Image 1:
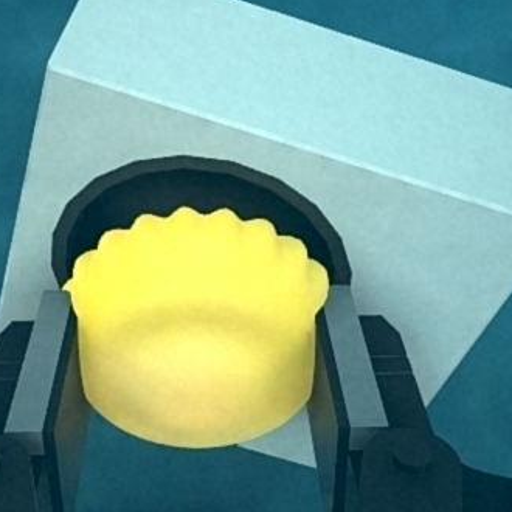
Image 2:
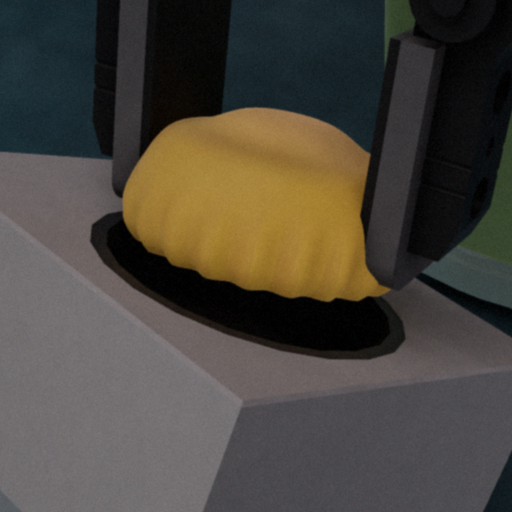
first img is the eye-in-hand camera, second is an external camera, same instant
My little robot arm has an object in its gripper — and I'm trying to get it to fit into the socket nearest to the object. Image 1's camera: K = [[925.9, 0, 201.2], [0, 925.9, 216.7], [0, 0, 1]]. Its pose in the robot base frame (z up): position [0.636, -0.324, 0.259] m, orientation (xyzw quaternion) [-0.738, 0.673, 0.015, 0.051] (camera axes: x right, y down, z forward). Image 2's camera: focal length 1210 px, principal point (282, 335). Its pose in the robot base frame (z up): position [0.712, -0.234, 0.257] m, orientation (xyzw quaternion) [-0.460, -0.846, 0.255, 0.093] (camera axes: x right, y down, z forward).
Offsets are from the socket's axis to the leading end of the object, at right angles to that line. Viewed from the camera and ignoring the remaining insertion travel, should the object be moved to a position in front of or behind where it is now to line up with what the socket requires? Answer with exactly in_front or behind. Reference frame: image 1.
in_front
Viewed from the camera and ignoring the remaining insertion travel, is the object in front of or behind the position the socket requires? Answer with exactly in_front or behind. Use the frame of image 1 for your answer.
behind
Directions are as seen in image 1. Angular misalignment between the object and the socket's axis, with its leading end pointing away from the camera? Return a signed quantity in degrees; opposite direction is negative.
1
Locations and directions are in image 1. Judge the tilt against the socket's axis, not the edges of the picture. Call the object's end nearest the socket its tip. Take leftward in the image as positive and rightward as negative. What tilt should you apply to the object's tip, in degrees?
-7°
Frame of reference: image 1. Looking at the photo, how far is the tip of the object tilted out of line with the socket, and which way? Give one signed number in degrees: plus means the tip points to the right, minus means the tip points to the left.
-7°
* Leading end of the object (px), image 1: (198, 300)
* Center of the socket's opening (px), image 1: (198, 277)
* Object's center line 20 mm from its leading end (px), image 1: (197, 390)
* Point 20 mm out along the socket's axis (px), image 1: (182, 364)
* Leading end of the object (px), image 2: (261, 256)
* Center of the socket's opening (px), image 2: (250, 278)
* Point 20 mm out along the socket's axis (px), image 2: (291, 162)
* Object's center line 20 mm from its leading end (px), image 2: (288, 134)
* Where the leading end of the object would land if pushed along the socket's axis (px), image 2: (254, 275)
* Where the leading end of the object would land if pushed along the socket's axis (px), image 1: (200, 285)
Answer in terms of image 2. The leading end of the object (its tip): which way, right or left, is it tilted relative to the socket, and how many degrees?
Right, 7°
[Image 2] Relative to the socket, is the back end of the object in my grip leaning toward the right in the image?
No
